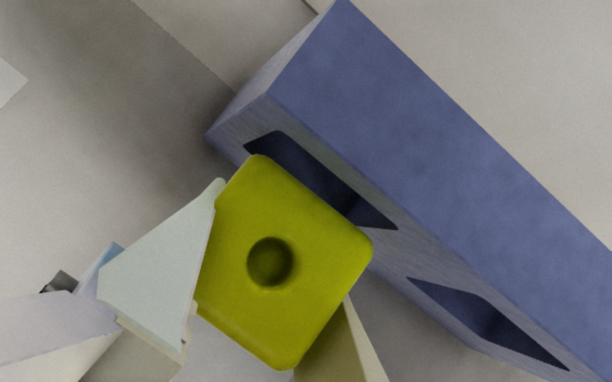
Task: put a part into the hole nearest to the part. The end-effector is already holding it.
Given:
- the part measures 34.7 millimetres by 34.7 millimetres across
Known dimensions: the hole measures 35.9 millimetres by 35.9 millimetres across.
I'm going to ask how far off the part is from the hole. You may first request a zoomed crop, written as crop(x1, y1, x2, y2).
crop(180, 50, 490, 360)
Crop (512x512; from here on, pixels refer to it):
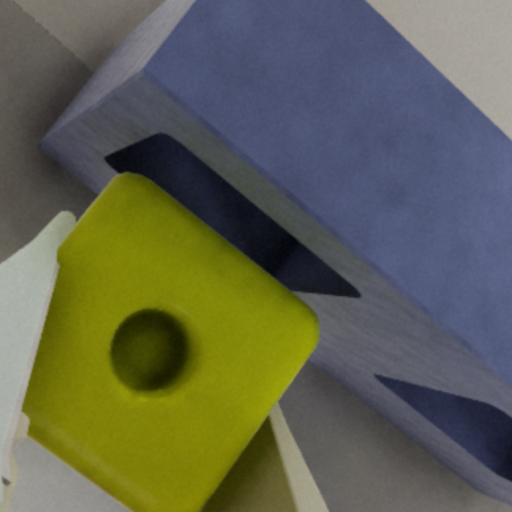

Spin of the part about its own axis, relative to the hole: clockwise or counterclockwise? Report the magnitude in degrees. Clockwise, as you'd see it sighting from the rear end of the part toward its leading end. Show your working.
Across its leading end, its midline runs from [115, 178] to [294, 319]
Matched to the hole, that would run from [118, 176] to [289, 318]
So it's rolled about 8° counterclockwise
=> counterclockwise, 8 degrees

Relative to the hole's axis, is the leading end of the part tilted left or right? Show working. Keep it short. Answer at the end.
Leading end at [206, 250]
30 mm back along its center line: [80, 417]
If it were straight, that would be at [85, 421]
The difference has a component of 6.0 px left
At about 7.12 px/mm, that's 6.0 / 7.12 = 0.8 mm
Its rear end leans asin(0.8 / 30) = 2° that way, so its leading end points right
=> right

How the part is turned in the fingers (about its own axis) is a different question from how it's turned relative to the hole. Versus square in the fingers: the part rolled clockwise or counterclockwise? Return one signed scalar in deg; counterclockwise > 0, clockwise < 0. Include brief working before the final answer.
Across its leading end, its midline runs from [115, 178] to [294, 319]
Square in the fingers, that would run from [118, 176] to [289, 318]
So it's rolled about 8° counterclockwise
=> 8

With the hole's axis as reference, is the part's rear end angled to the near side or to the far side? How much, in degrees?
far side, 1 degree

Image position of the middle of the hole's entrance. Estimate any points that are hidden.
[221, 222]

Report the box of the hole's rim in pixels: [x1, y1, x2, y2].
[100, 129, 369, 299]

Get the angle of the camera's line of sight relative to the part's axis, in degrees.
80 degrees

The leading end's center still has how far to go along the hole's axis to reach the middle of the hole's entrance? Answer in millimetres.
4.8 mm

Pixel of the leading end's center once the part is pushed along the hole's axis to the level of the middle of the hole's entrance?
[224, 224]

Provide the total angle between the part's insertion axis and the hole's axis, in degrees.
2 degrees
